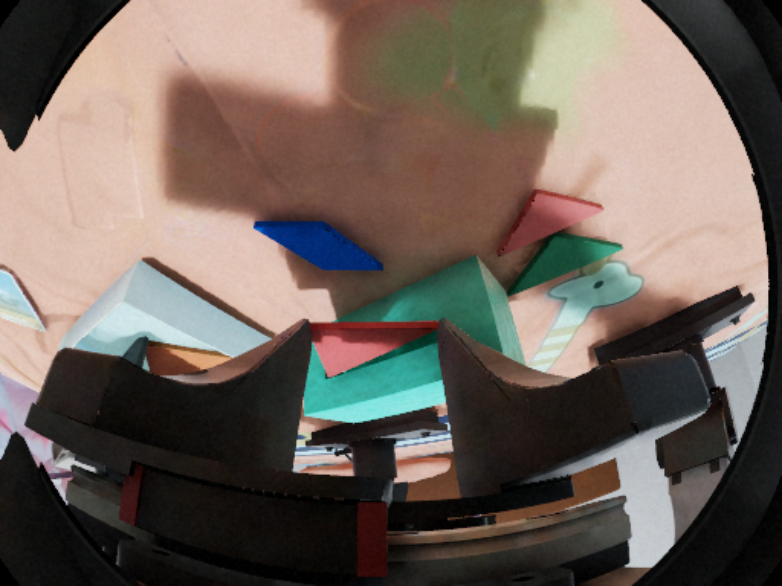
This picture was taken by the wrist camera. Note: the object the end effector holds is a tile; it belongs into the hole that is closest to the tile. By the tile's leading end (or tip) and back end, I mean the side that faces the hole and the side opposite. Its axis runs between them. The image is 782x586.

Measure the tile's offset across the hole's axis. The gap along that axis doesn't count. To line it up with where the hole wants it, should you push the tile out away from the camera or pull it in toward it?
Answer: Push out
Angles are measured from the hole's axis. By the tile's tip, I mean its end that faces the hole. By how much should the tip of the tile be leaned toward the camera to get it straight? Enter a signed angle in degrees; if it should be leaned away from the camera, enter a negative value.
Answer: -10.4°
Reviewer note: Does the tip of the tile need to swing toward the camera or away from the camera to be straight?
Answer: The tip needs to swing 10.4° away from the camera.
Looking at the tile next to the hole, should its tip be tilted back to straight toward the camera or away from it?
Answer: Its tip should be tilted back away from the camera.
